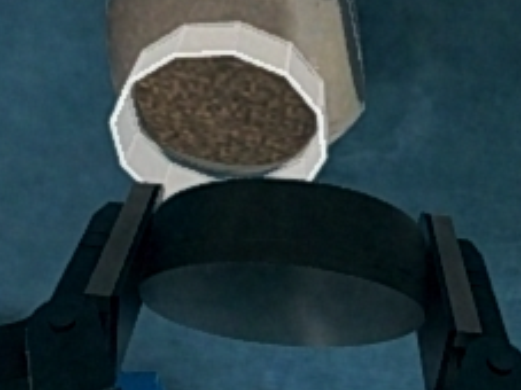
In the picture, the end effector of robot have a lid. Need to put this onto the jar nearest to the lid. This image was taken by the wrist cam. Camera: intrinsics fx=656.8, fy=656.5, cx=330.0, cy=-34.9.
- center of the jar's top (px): x=219, y=140
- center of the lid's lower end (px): x=289, y=235
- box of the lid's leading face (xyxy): [154, 176, 424, 278]
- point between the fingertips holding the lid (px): x=289, y=230
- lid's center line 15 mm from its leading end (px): x=282, y=302
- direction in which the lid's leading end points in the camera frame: [0.06, -0.74, 0.67]
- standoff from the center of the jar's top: 23.0 mm
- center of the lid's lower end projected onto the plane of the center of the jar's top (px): x=295, y=167

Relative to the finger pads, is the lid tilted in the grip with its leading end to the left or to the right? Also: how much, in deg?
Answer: 0°

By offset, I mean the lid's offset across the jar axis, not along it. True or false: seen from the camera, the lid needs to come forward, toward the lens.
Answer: True

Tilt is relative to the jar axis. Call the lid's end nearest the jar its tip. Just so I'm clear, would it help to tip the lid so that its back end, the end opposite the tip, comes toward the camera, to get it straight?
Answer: Yes

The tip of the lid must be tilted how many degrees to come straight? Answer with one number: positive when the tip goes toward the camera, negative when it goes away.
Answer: -21°
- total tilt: 21°
